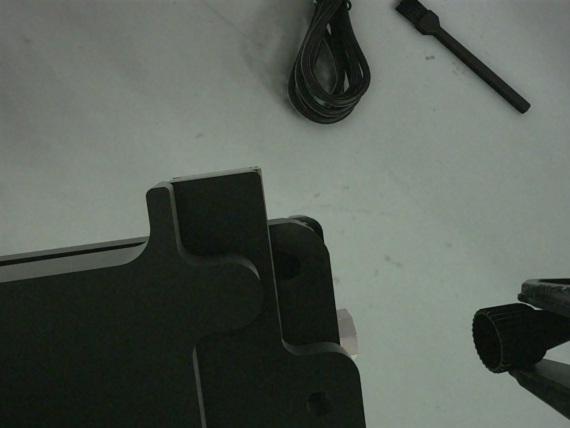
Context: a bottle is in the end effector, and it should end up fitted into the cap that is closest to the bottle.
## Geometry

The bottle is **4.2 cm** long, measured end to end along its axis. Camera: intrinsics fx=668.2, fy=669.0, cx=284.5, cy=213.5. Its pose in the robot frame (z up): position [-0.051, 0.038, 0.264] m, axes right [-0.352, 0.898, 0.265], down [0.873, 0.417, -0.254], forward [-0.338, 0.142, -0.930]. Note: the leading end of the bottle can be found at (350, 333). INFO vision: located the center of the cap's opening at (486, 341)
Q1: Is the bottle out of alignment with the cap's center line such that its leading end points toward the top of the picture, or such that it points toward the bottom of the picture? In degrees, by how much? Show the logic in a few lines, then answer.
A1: Leading end at (350, 333)
10 mm back along its center line: (309, 341)
If it were straight, that would be at (309, 341)
The difference has a component of 0.2 px toward the bottom of the picture
At about 4.4 px/mm, that's 0.2 / 4.4 = 0.0 mm
Its tail end leans asin(0.0 / 10) = 0° that way
Final answer: 0 degrees

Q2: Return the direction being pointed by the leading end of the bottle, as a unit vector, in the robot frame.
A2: [-0.54, 0.83, 0.12]

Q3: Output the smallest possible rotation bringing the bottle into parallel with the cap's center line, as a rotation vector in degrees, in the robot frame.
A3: [0, 0, 0]

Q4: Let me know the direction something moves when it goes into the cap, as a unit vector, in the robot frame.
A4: [-0.54, 0.84, 0.11]
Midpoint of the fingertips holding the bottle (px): (220, 347)
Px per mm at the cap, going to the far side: 1.8
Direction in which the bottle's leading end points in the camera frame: [0.97, -0.16, 0.19]
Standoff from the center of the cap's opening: 33.8 mm
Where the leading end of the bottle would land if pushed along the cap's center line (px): (481, 307)
